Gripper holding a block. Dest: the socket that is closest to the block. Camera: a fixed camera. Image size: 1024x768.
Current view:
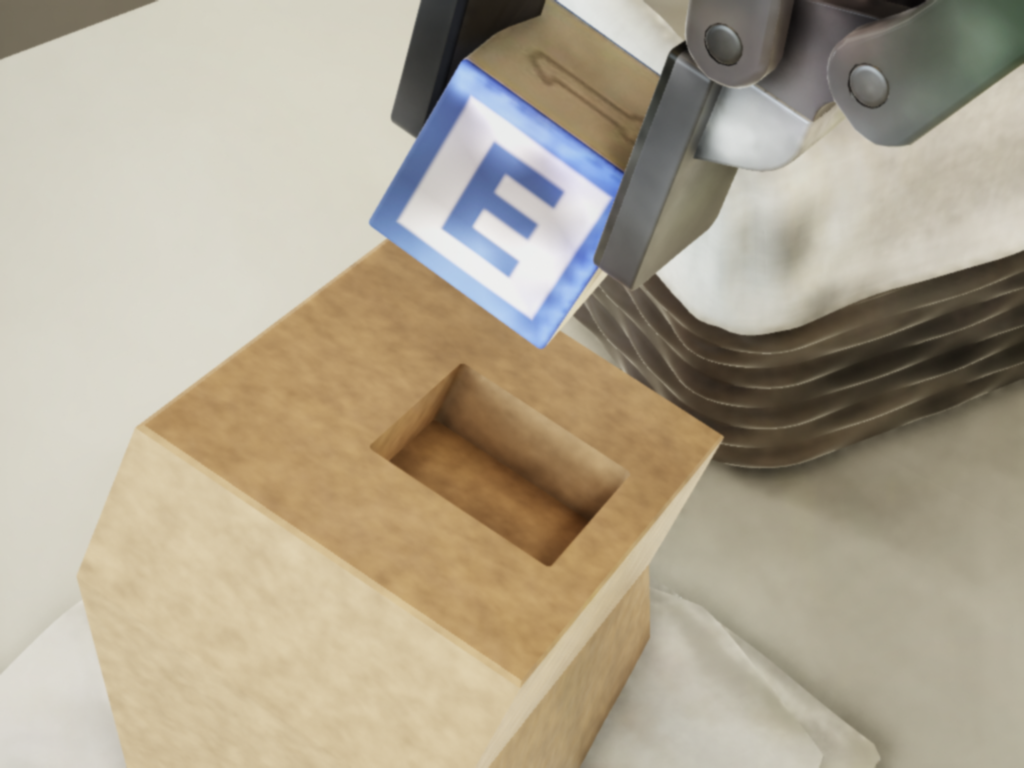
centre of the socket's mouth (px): (503, 460)
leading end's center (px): (494, 246)
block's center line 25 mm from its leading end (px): (577, 115)
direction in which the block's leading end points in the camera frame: [-0.45, 0.68, 0.58]
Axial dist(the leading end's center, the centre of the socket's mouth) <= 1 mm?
no
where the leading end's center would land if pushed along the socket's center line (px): (421, 397)
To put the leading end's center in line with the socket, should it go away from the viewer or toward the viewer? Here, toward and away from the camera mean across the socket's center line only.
toward
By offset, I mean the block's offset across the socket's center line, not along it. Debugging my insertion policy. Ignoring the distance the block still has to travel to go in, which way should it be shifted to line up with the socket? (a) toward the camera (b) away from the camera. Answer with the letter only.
a
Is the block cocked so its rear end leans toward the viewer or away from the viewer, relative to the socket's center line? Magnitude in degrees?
toward, 2°
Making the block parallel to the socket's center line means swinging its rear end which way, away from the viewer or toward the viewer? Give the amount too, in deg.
away, 2°
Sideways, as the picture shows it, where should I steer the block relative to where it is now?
Further right
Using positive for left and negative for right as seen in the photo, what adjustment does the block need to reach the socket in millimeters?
-15.1 mm
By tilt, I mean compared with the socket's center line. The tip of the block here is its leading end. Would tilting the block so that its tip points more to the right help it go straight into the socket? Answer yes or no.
yes
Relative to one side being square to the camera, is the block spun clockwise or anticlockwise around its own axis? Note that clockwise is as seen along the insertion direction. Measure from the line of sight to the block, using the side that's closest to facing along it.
clockwise
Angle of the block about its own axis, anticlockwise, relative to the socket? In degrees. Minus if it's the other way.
3
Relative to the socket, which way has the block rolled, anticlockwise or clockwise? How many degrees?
anticlockwise, 3°
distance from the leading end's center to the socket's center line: 15.9 mm
